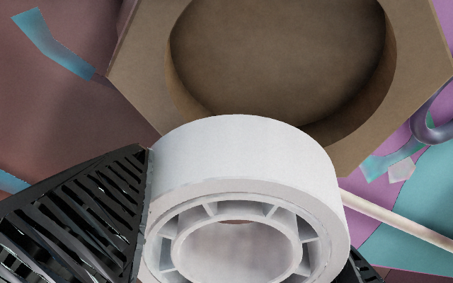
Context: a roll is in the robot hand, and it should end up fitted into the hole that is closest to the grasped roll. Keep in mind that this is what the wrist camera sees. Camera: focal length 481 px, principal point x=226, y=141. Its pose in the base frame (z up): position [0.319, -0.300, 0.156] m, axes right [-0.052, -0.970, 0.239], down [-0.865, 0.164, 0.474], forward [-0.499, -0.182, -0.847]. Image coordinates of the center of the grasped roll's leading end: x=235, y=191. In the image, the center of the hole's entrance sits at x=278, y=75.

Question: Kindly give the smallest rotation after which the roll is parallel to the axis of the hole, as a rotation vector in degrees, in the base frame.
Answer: [-1, -1, 0]
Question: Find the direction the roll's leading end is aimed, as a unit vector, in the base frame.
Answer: [0.20, -0.25, -0.95]
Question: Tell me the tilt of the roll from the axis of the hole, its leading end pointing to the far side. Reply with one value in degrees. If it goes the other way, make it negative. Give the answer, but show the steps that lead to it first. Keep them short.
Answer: Leading end at x=235, y=191
20 mm back along its center line: x=236, y=255
If it were straight, that would be at x=234, y=256
The difference has a component of 0.9 px to the near side
At about 2.5 px/mm, that's 0.9 / 2.5 = 0.4 mm
Its rear end leans asin(0.4 / 20) = 1° that way, so its leading end points to the far side
Final answer: 1
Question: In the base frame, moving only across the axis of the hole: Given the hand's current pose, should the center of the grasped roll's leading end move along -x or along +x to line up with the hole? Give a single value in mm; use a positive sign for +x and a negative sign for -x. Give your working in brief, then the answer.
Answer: Move right ≈ 11.8 mm, along [0.00, -0.96, 0.28]
Move to the far side ≈ -24.6 mm, along [-0.98, -0.06, -0.21]
x: 11.8 × 0.0 + -24.6 × -0.98 = 24.1 mm
Final answer: 24.1
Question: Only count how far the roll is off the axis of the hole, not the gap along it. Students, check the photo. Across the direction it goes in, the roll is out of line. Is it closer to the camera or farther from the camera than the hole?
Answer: Farther
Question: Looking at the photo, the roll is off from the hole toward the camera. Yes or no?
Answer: No
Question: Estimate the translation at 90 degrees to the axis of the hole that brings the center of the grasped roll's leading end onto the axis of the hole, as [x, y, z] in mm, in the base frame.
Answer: [24.0, -9.8, 8.4]
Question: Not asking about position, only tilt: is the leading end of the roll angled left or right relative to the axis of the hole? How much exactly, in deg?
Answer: left, 1°
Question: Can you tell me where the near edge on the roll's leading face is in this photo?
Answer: x=229, y=113
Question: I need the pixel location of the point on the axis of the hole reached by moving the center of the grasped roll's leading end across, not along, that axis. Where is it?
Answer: x=282, y=117
